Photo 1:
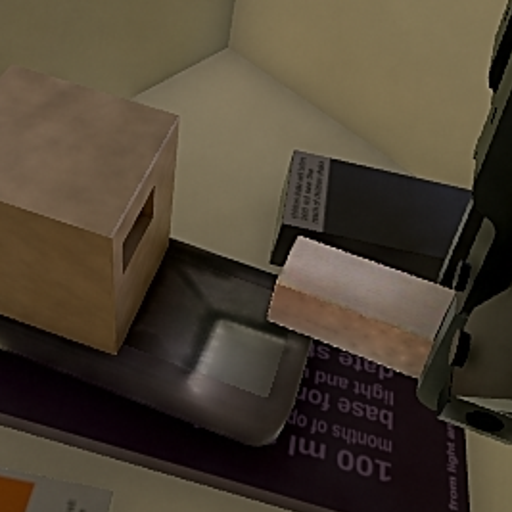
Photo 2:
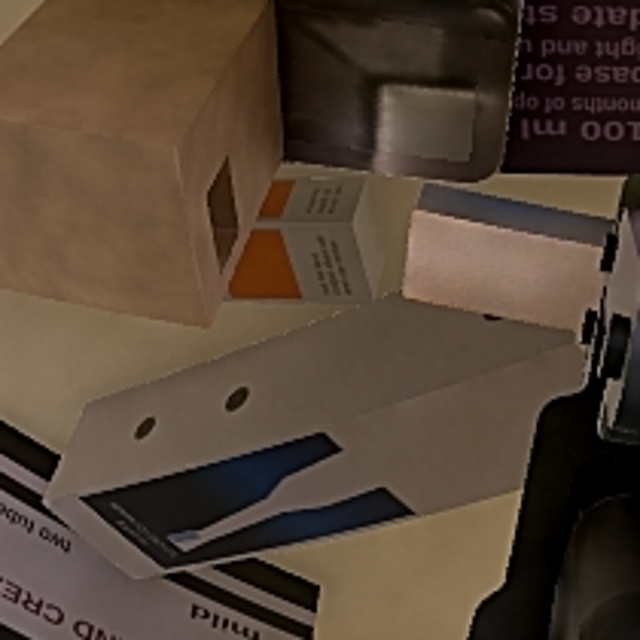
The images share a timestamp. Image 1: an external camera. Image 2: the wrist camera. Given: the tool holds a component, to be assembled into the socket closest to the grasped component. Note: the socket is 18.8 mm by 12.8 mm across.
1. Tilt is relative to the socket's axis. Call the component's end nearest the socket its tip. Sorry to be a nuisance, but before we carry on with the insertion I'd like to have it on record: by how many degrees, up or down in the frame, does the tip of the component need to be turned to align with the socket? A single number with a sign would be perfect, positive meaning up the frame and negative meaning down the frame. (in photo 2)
-7°
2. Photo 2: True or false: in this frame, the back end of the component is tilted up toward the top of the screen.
False
